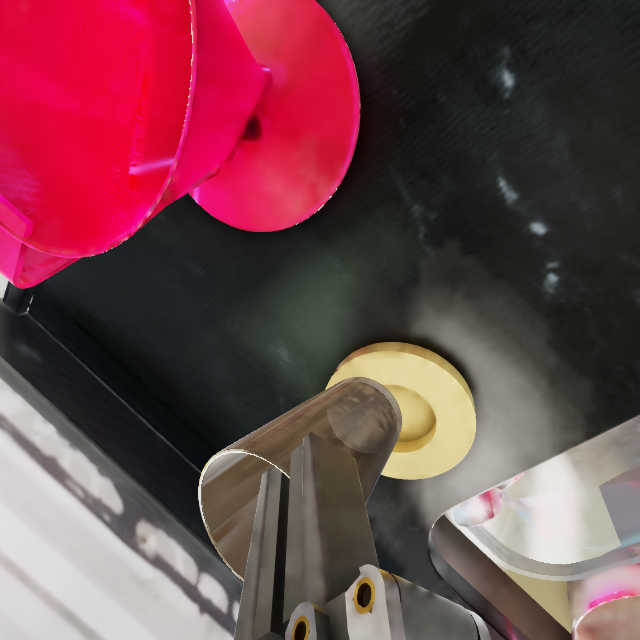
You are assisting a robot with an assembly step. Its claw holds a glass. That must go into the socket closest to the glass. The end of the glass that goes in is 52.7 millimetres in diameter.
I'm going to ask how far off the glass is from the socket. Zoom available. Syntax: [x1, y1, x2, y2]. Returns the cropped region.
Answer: [260, 300, 490, 530]
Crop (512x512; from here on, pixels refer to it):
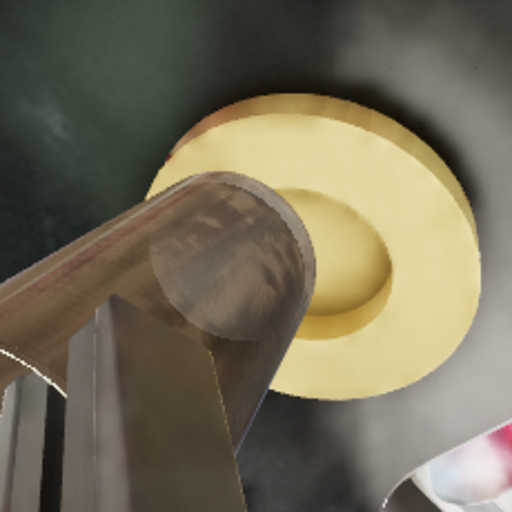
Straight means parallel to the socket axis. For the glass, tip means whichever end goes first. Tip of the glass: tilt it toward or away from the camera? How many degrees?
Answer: Toward, 7°
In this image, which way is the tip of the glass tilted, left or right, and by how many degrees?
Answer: Right, 12 degrees
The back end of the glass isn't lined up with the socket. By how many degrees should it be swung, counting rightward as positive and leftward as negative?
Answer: +12°
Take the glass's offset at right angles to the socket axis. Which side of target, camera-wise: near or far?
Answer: Near.
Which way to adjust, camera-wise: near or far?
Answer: Far.
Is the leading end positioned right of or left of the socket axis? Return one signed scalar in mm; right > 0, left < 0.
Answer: -19.5
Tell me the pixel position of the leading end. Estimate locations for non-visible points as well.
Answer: (232, 252)
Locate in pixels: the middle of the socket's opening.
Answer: (299, 266)
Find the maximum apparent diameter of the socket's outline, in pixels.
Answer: 186 px
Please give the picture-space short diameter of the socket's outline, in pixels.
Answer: 146 px
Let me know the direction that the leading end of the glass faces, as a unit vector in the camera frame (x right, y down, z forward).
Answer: [0.48, -0.18, 0.86]
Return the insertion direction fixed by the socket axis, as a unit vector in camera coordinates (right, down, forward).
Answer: [0.31, -0.36, 0.88]
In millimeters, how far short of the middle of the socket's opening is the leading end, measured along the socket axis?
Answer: 8.6 mm
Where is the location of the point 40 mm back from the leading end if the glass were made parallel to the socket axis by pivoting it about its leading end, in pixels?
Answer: (200, 345)
